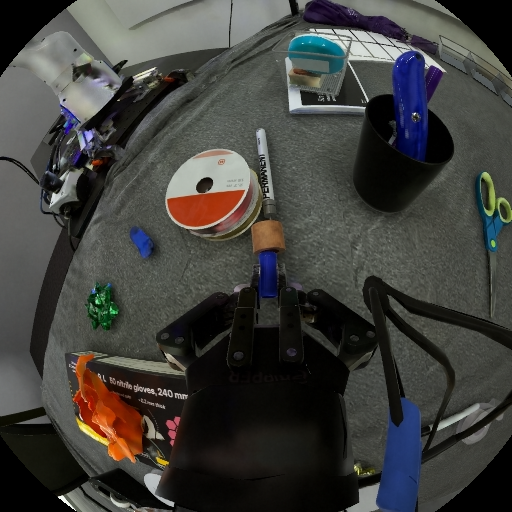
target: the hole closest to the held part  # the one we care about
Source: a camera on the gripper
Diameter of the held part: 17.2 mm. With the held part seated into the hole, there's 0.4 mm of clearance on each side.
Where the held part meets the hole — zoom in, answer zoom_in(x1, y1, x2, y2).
zoom_in(210, 220, 310, 320)
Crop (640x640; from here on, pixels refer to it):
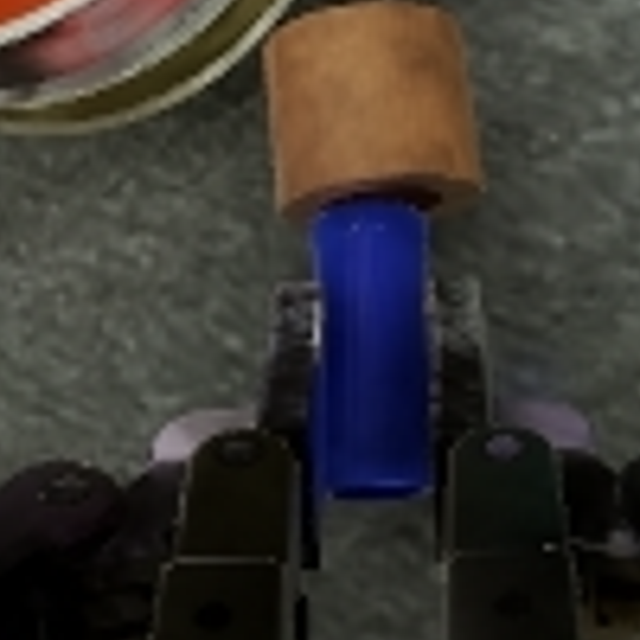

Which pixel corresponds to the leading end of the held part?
(369, 219)

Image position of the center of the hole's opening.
(381, 205)

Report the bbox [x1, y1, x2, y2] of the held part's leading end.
[310, 199, 427, 238]

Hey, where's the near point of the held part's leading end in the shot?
(367, 199)

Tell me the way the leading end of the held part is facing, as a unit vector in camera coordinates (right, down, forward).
[-0.02, -0.94, 0.33]

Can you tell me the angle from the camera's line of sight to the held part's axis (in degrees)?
70°

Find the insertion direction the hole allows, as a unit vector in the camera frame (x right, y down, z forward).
[-0.09, -0.96, 0.25]

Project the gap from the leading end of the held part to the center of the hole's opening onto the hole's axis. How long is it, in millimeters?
1.5 mm

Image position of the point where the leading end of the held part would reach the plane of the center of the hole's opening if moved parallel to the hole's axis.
(368, 210)

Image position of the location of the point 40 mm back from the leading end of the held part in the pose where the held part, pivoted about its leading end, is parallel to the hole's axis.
(398, 491)

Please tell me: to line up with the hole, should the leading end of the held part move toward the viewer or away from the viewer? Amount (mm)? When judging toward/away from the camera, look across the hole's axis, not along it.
Hard to tell from this view: somewhere between 8.0 mm toward and 8.0 mm away. I'd look again from closer, or from another side.

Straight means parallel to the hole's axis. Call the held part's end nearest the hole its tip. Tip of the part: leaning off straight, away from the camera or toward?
Away

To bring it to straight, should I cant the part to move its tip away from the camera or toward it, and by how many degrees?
Tip toward the camera, 5°

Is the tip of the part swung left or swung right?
It's swung right.

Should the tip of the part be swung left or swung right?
It should be swung left.

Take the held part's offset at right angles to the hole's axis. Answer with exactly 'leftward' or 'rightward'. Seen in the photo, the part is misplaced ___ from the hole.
leftward

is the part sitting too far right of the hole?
no
